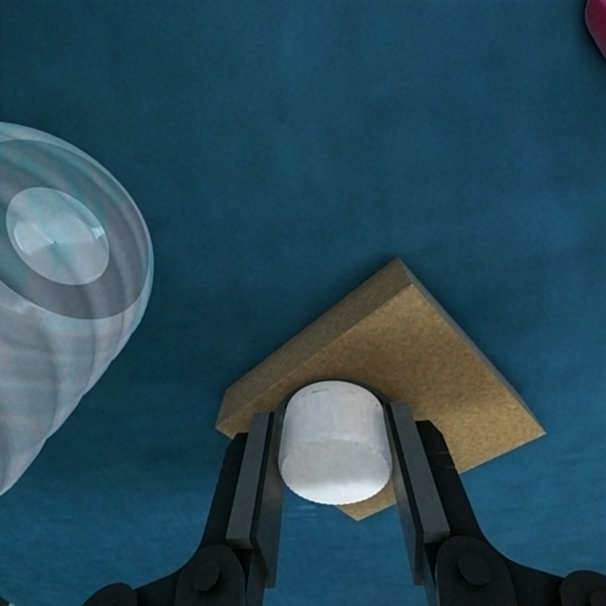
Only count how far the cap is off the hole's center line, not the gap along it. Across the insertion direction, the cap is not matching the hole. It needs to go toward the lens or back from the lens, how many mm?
Back from the lens, 5.0 mm.
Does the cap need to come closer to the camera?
No.
